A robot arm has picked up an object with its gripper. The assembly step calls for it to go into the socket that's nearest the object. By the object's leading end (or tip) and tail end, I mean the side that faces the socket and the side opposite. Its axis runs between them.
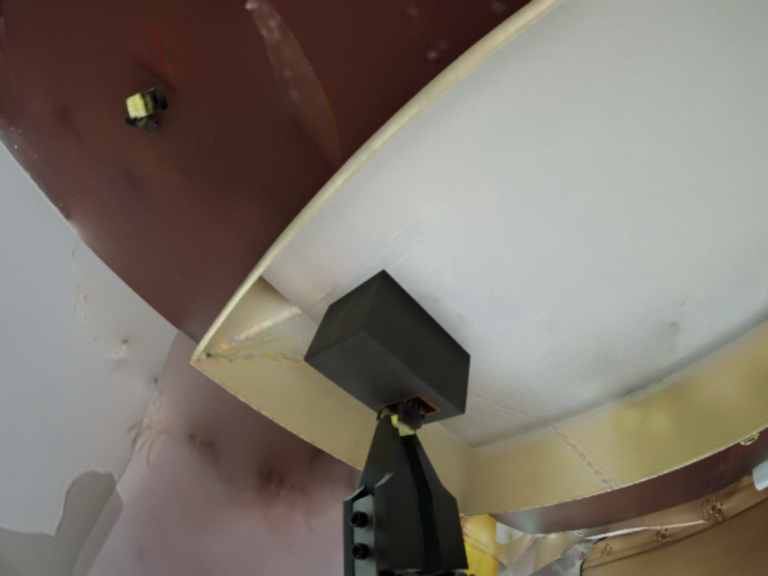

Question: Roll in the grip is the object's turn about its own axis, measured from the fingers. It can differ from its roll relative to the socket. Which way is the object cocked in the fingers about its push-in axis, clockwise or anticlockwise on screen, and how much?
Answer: anticlockwise, 5°

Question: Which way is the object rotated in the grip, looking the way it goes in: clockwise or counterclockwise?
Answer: counterclockwise

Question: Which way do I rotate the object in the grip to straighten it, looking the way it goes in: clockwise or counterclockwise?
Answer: clockwise

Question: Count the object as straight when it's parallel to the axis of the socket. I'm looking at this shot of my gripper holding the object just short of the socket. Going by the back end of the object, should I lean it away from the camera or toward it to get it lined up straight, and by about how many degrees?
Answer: Toward the camera, 8°

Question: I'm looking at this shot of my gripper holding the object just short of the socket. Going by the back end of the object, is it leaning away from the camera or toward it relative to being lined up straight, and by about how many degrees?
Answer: Away from the camera, 8°

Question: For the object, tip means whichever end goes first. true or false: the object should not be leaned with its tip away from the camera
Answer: false

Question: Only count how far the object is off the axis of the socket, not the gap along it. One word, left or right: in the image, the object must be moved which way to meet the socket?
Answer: right

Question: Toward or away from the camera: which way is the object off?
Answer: Toward the camera

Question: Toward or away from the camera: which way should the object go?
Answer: Away from the camera

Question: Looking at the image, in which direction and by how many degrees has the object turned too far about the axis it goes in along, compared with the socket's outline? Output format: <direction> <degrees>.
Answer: counterclockwise 8

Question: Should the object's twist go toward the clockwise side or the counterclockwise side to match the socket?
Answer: clockwise
